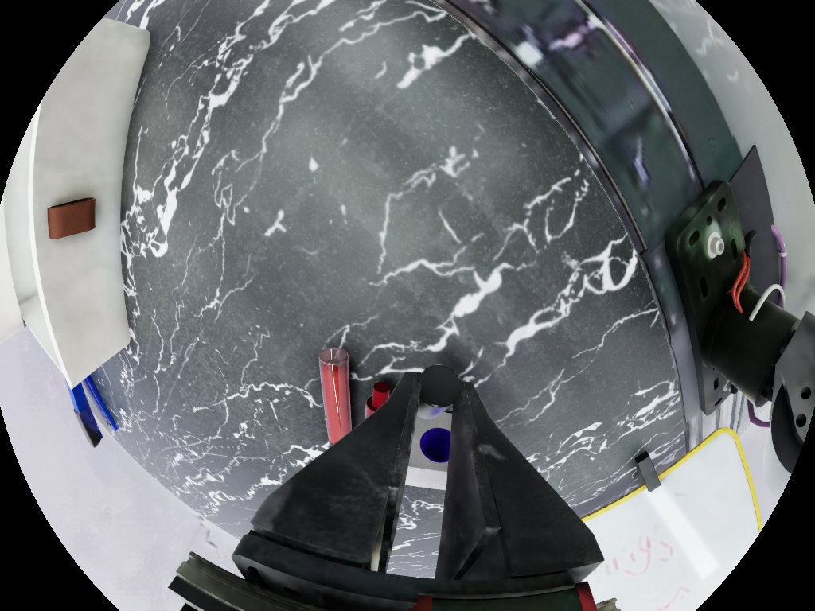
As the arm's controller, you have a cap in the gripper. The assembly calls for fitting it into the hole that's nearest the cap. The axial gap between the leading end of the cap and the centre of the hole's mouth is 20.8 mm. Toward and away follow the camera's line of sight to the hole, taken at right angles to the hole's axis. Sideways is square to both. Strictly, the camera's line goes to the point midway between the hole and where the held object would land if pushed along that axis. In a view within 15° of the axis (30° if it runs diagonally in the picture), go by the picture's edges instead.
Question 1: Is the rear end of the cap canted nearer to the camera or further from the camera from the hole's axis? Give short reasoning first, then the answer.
If it were straight, the cap would be seen about 35° from end-on
It's seen about 11° from end-on
Its rear end leans 35 - 11 = 24° nearer to the camera, so its leading end points further from the camera
Final answer: nearer
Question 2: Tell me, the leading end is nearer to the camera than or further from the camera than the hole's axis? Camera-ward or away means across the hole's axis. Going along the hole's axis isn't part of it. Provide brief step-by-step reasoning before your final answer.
Leading end at (427, 403), hole at (439, 444)
Gap along the axis ≈ 20.8 mm
Pushed straight in, it lands at (419, 424)
Its miss has a component of 11.2 px further from the camera
Scale that way ≈ 1.64 px/mm
Offset = 11.2 / 1.64 = 6.8 mm
Final answer: further
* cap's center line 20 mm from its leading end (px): (432, 395)
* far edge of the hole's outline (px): (445, 431)
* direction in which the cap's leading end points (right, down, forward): [-0.04, 0.48, 0.88]
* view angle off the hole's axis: 29°
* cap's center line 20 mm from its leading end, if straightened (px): (436, 377)
